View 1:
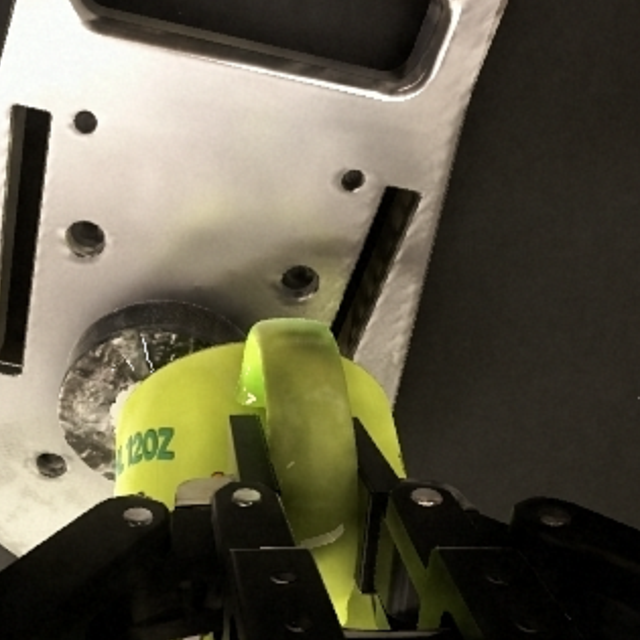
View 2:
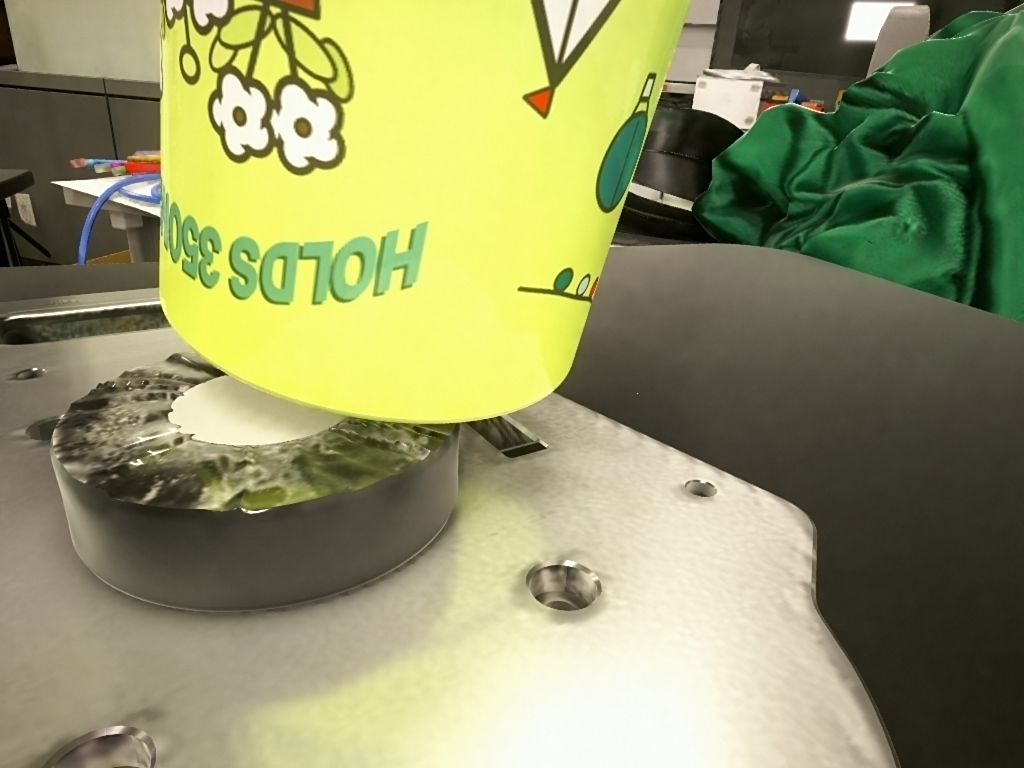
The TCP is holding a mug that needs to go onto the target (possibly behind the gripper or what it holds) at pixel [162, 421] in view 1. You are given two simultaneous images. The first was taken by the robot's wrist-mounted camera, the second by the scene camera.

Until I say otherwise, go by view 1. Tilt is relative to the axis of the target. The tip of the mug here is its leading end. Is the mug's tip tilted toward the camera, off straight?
Yes.

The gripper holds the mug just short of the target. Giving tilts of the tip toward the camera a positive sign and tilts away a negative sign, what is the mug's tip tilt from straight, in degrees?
+13°

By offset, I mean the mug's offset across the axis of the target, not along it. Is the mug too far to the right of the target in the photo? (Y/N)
Y

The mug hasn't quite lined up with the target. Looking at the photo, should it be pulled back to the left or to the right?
It should be pulled back to the left.

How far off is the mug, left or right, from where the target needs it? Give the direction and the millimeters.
29.3 mm right

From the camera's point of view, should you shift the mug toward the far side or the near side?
The far side

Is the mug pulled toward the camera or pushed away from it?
pulled

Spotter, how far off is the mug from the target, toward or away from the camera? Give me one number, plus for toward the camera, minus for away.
+5.7 mm

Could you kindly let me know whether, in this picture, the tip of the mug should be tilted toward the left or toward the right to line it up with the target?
The tip should be tilted toward the right.

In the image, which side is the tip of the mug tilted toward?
Left

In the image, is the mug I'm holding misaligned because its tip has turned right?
No
